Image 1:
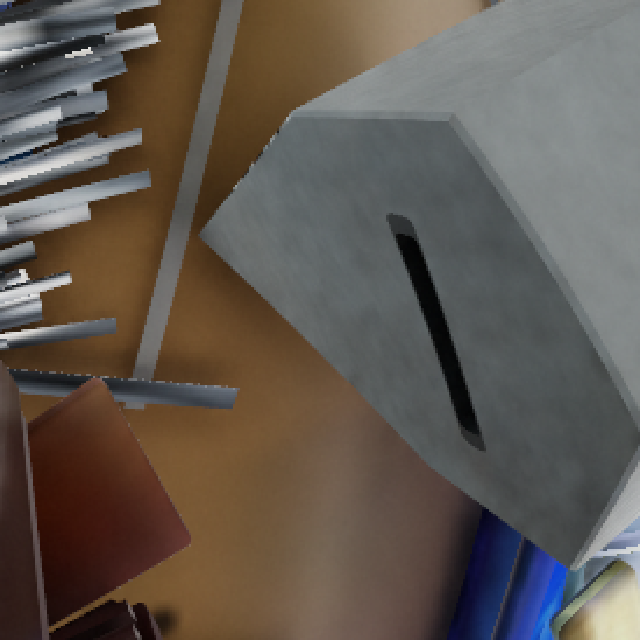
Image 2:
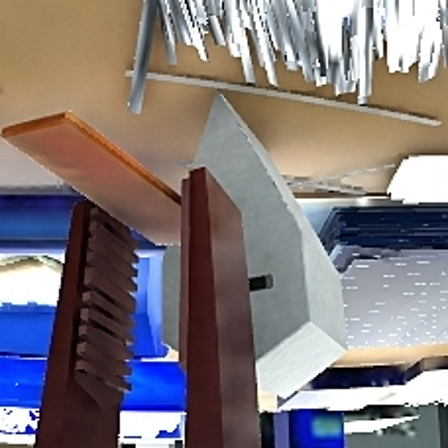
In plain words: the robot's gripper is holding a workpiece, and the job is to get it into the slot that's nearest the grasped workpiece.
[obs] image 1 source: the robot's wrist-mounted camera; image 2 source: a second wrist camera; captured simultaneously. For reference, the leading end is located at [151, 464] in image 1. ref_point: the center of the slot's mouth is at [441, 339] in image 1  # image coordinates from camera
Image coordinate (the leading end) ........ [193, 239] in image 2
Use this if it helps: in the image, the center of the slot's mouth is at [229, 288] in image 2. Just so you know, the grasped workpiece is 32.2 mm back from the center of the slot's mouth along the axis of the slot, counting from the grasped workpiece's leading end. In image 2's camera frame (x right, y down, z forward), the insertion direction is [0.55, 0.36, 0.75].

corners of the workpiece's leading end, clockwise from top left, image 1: [97, 371], [106, 383], [197, 543], [188, 530]
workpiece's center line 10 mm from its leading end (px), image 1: [65, 516]
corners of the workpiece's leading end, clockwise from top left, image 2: [157, 237], [232, 232], [231, 241], [156, 246]
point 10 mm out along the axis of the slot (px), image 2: [216, 279]
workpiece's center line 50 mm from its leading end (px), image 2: [79, 157]
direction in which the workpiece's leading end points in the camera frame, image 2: [0.56, 0.35, 0.75]
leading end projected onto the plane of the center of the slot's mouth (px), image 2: [239, 274]
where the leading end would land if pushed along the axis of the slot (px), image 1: [410, 300]

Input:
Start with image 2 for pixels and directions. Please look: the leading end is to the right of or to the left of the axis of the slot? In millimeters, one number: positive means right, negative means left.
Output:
3.7

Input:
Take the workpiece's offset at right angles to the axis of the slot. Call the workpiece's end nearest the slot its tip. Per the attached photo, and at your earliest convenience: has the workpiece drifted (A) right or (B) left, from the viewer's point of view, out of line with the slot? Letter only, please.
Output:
A

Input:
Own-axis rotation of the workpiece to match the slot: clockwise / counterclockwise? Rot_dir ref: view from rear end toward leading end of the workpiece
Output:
counterclockwise

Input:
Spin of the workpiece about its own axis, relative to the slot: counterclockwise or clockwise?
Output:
clockwise

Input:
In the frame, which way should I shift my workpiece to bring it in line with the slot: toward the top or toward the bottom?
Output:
bottom

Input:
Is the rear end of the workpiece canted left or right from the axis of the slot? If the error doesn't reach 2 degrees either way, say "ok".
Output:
ok

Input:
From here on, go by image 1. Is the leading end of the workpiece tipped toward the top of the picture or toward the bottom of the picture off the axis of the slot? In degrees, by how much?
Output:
0 degrees
